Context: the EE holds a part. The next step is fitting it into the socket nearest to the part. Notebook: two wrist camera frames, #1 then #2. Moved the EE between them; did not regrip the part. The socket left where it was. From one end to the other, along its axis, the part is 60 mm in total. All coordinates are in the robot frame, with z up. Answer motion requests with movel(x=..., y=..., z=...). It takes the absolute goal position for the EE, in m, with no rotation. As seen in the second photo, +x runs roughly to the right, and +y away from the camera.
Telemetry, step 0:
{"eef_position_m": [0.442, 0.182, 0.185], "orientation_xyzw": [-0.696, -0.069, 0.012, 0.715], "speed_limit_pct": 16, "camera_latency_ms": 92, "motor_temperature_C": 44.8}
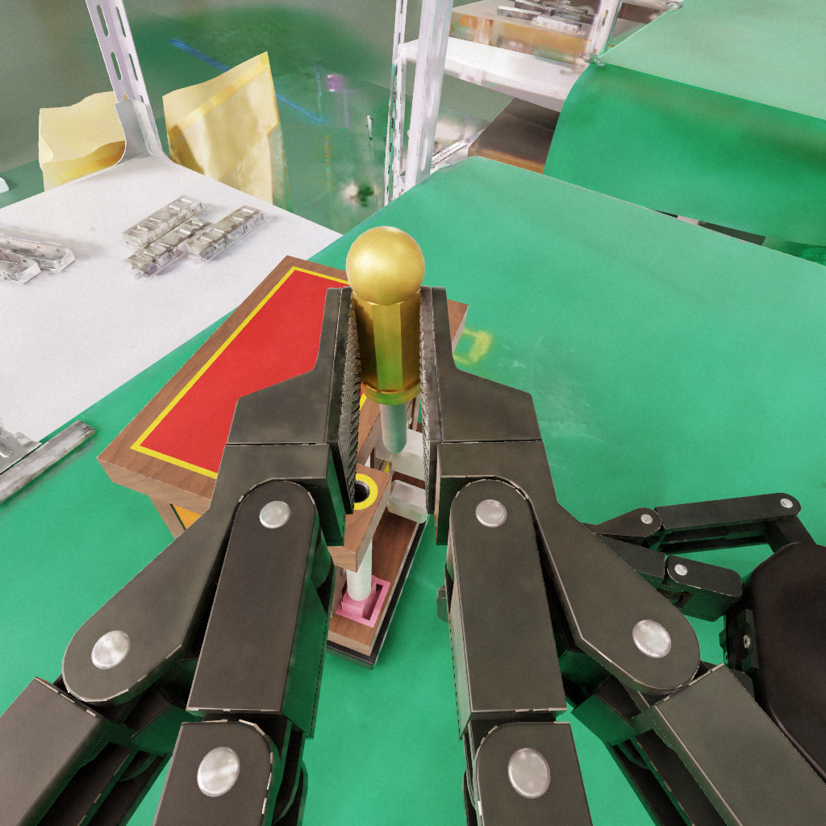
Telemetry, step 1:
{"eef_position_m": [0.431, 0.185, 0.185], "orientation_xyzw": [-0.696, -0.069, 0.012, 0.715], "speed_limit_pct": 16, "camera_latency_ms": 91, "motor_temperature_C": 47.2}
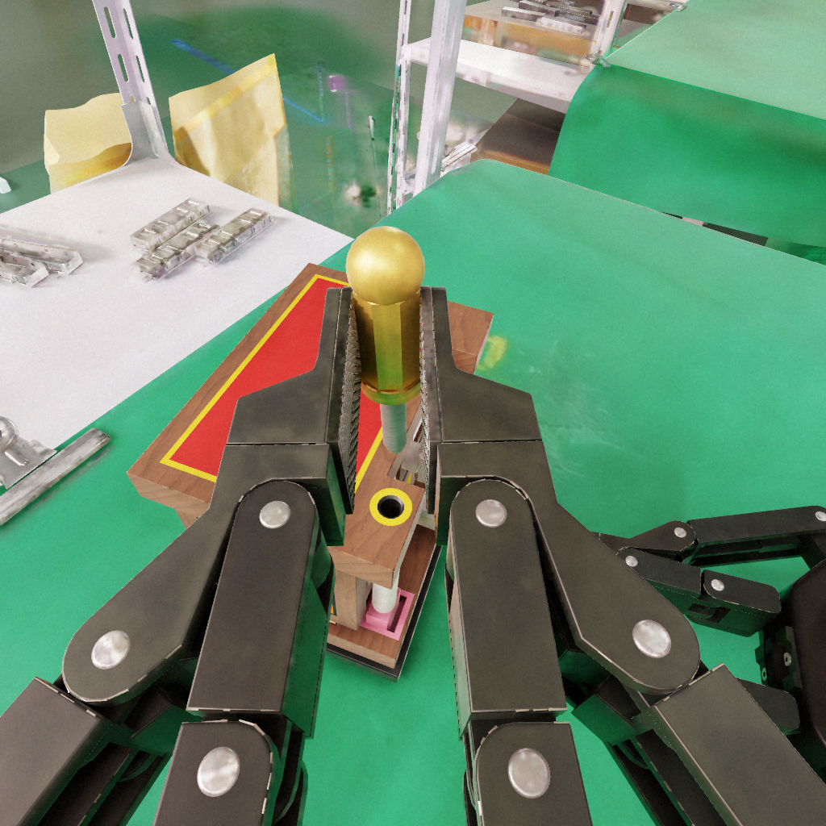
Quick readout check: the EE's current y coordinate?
0.185 m

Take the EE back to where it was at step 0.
movel(x=0.442, y=0.182, z=0.185)

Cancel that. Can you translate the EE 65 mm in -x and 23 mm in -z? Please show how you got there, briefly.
Now at [0.431, 0.185, 0.185]
Move by [-0.065, 0.000, -0.023]
x: 0.431 - 0.065 = 0.366
y: 0.185 + 0.000 = 0.185
z: 0.185 - 0.023 = 0.162
So: movel(x=0.366, y=0.185, z=0.162)
